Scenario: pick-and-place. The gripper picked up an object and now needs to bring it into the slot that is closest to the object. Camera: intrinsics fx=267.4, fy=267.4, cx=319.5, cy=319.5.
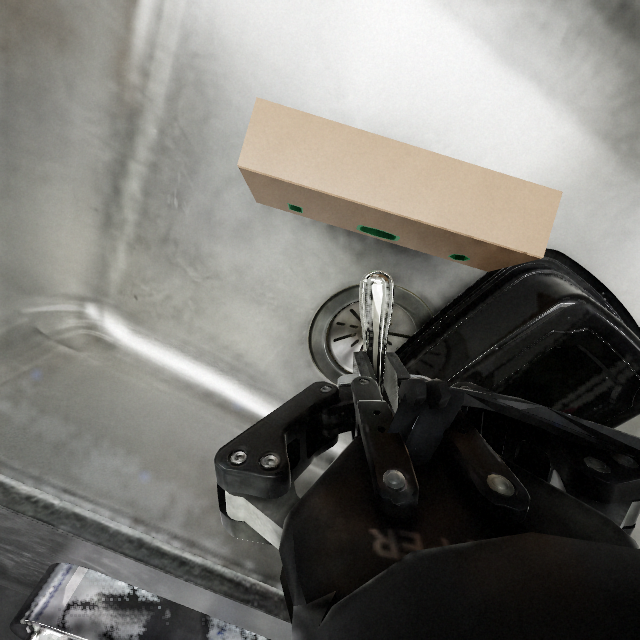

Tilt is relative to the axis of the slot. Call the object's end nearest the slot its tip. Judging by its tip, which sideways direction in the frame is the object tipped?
Left

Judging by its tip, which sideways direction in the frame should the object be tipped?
Right
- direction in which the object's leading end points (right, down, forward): [0.01, -0.99, -0.11]
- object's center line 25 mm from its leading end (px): (375, 311)
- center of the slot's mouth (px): (377, 233)

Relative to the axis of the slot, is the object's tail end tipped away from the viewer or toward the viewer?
away

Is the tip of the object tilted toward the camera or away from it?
toward

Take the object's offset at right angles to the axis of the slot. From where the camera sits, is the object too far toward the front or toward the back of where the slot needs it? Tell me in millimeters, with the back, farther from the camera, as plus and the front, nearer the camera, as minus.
+4 mm

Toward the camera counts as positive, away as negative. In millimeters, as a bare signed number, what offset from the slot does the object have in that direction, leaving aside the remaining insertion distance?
-4
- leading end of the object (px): (377, 269)

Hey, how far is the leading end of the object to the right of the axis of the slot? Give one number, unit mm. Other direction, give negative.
6

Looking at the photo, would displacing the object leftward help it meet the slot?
Yes
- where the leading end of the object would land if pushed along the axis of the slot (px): (386, 237)
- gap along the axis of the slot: 20 mm
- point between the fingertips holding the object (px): (373, 366)
